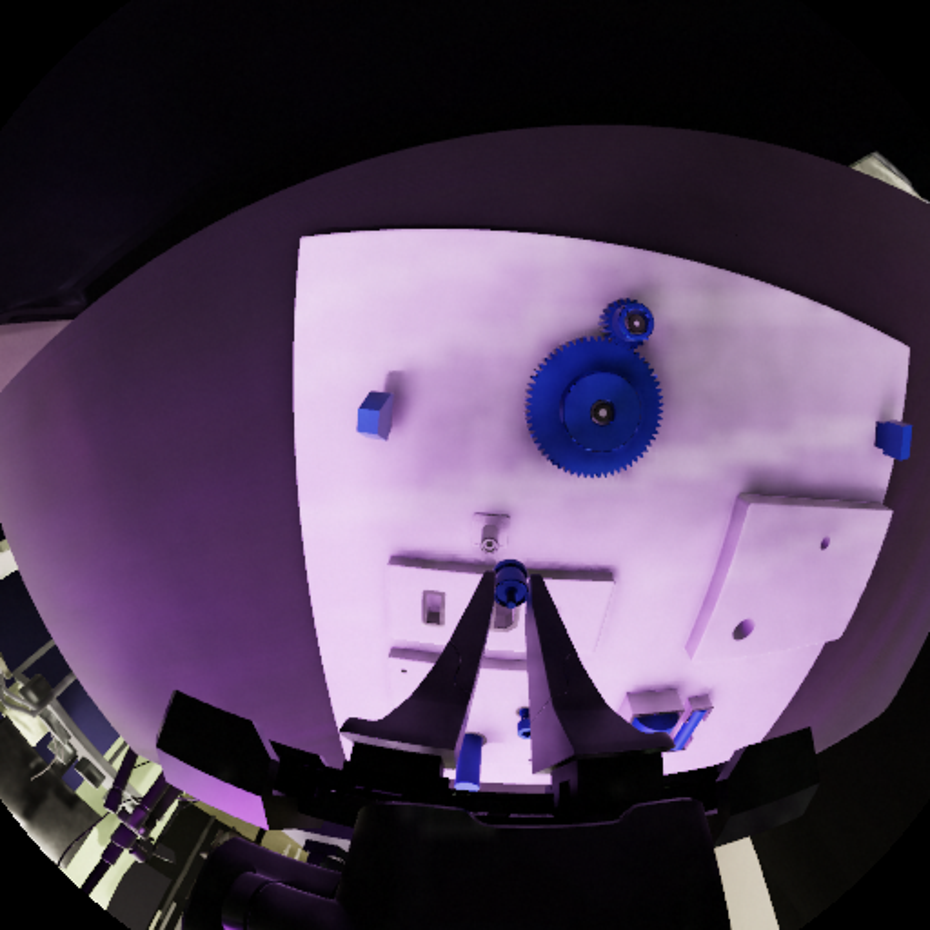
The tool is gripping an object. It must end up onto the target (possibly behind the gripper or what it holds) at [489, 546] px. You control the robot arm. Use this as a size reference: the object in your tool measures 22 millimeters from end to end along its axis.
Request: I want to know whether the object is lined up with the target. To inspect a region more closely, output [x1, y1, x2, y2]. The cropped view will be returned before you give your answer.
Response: [400, 470, 590, 660]
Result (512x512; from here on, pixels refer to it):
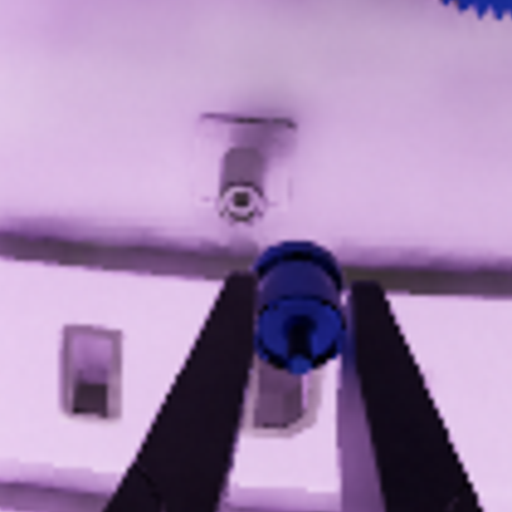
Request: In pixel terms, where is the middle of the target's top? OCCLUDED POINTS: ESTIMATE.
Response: (241, 205)
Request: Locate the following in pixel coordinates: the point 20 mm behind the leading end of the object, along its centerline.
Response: (300, 356)
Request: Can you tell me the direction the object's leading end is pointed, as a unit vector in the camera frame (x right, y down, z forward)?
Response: [0.07, -0.28, 0.96]
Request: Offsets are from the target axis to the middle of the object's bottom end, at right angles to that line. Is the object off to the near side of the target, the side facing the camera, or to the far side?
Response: far
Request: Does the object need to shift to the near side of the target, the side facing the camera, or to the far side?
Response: near
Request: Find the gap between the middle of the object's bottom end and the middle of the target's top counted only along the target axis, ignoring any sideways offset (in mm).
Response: 19.3 mm
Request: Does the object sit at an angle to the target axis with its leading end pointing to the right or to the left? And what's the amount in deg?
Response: left, 1°
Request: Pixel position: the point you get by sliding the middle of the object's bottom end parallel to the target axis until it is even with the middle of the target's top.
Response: (293, 218)
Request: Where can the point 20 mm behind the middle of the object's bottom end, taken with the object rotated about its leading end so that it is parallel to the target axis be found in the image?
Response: (297, 355)
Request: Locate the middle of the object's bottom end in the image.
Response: (295, 279)
